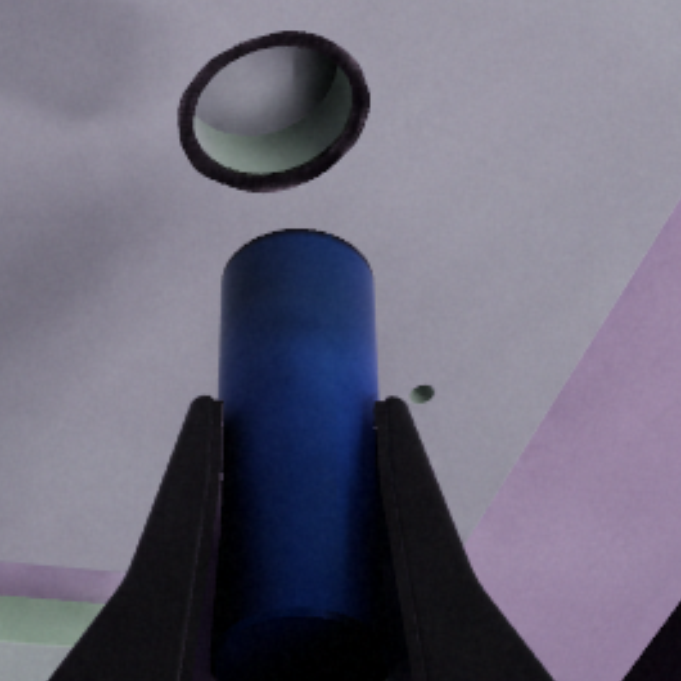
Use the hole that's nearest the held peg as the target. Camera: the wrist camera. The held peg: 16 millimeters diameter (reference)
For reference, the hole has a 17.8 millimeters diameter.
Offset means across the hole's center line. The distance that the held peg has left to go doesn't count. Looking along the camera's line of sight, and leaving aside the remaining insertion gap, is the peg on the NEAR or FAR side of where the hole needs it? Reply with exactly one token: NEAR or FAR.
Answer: FAR
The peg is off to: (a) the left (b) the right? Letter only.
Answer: a
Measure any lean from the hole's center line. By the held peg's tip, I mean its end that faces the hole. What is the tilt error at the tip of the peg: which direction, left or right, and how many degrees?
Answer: Right, 11.7°
